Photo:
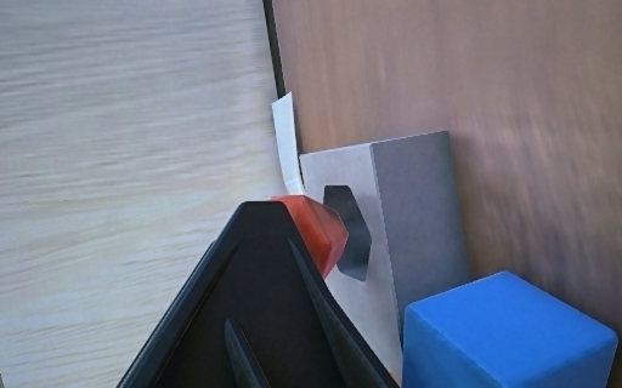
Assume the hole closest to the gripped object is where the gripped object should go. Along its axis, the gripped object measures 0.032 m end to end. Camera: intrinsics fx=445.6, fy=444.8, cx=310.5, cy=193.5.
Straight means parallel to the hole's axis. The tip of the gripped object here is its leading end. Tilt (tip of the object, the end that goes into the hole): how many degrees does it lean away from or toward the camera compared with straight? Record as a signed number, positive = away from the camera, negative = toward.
21°
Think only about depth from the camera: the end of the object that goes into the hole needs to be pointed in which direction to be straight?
Toward the camera
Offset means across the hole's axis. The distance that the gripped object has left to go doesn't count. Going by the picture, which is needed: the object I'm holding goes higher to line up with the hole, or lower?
lower
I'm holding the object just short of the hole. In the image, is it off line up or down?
up
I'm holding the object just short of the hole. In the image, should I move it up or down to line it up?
down
